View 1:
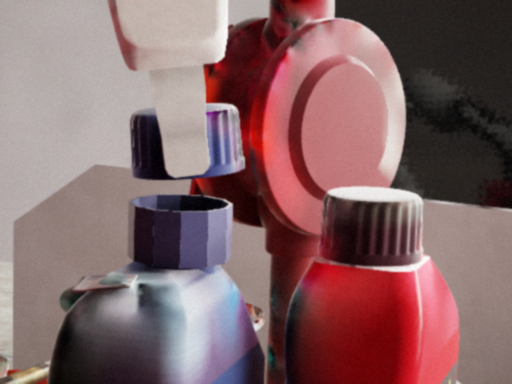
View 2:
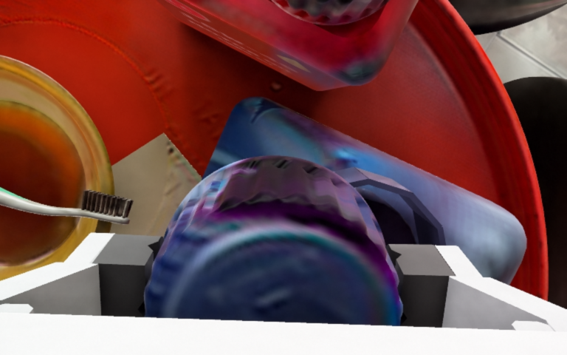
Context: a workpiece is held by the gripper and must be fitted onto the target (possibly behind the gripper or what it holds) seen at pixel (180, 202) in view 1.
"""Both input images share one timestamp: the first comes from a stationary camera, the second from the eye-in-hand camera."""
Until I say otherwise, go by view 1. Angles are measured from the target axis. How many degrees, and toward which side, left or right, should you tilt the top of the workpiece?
6 degrees, right
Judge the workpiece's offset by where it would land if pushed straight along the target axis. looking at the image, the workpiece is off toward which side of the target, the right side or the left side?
the right side
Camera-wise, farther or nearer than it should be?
Farther
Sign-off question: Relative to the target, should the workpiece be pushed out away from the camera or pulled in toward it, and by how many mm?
In toward the camera, 22 mm
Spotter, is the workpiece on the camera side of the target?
No
